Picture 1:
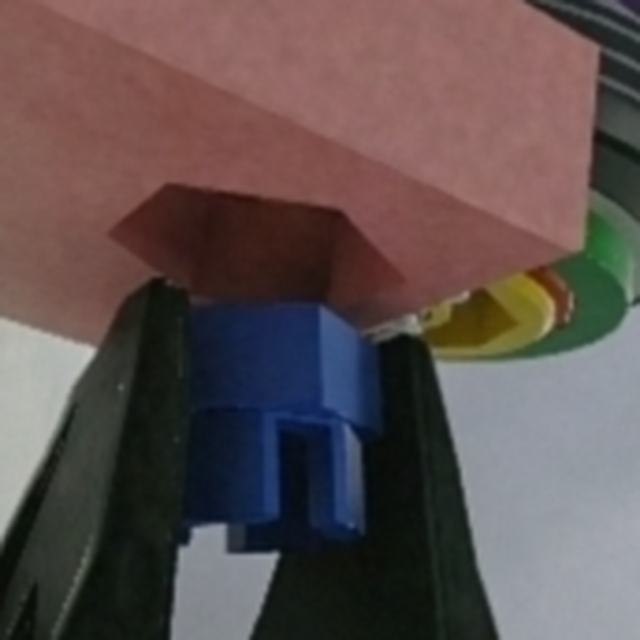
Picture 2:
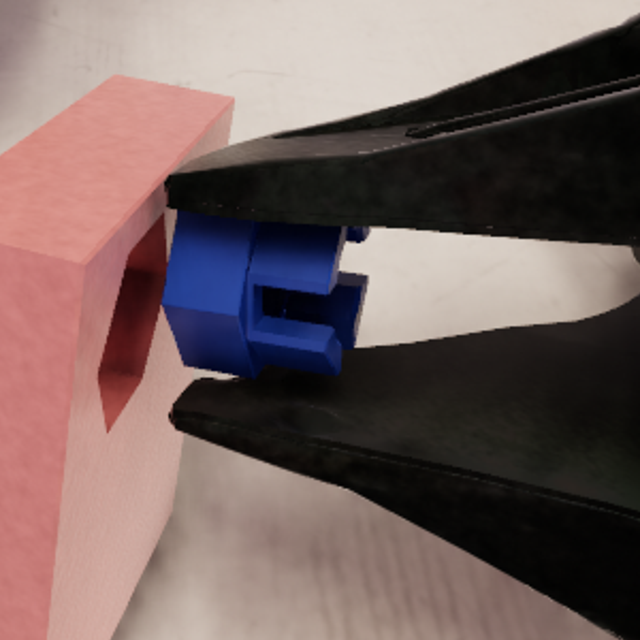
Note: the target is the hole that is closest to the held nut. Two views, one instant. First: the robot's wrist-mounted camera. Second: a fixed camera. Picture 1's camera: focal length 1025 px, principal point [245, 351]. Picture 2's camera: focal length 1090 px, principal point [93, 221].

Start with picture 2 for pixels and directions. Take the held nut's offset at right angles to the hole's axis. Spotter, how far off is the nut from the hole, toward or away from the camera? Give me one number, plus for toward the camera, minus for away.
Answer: -7.4 mm
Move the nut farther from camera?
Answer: No
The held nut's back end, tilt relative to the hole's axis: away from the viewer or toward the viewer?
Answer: toward
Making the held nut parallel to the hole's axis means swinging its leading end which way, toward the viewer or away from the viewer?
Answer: toward
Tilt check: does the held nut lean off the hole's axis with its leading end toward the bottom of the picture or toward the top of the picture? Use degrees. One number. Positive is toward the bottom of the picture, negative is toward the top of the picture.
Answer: 5
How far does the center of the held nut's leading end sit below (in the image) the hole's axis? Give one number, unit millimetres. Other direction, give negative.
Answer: -11.4
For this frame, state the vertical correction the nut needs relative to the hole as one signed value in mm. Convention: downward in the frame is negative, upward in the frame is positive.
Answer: -11.4 mm
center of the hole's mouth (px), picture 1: [254, 257]
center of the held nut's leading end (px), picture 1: [246, 346]
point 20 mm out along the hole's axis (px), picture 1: [223, 423]
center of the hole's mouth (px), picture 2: [135, 321]
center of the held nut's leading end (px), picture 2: [200, 263]
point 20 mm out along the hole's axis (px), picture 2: [262, 354]
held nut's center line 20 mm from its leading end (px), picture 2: [324, 280]
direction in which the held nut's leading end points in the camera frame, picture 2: [-0.90, -0.12, 0.43]
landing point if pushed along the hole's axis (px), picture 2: [163, 254]
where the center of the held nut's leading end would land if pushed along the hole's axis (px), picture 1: [255, 300]
